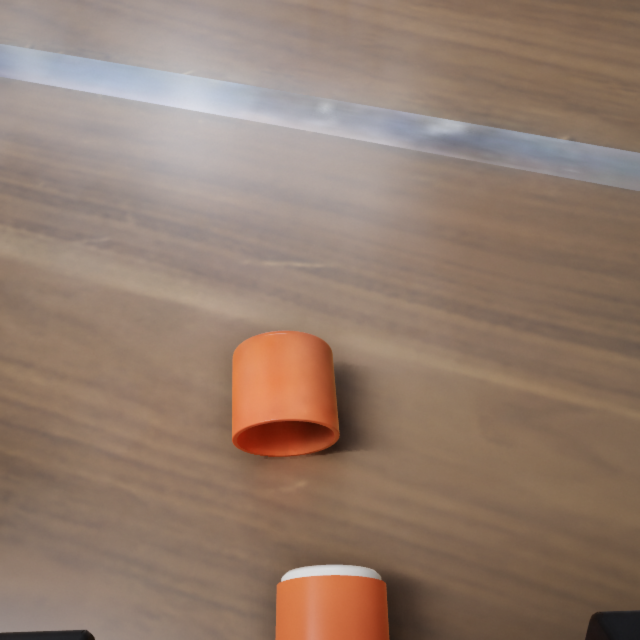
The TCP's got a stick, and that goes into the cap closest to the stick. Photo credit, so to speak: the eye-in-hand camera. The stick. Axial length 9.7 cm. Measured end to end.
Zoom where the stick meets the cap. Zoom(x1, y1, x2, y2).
zoom(90, 260, 470, 640)
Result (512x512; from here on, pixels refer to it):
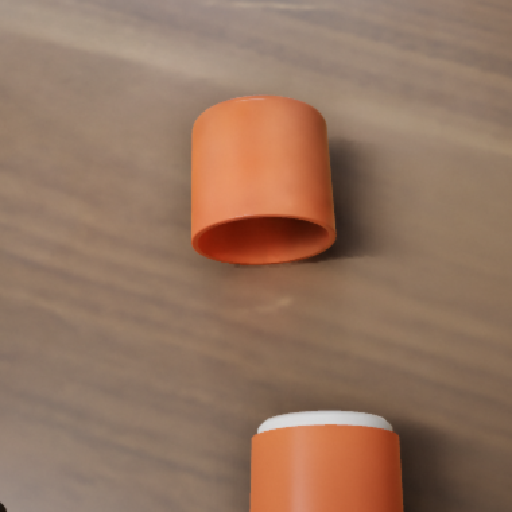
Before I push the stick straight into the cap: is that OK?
Not yet. Swing the stick's back end 3 degrees right, pivoting on its leading end. Shift the stick 9.1 mm left and 0.9 mm to the far side. Then slide it straight in.
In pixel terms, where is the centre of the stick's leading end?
(325, 423)
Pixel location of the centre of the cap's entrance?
(264, 241)
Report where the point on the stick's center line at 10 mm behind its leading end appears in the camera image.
(326, 487)
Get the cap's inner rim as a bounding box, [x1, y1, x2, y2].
[197, 217, 329, 263]
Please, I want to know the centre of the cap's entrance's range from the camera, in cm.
17.2 cm
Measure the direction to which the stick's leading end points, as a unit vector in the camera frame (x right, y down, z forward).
[-0.01, -0.85, 0.52]
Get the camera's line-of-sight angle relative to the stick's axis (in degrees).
79
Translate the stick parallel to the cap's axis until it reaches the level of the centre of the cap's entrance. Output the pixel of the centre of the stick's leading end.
(312, 237)
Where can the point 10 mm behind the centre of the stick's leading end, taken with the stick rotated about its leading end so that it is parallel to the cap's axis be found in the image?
(329, 487)
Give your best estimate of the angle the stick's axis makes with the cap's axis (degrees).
3
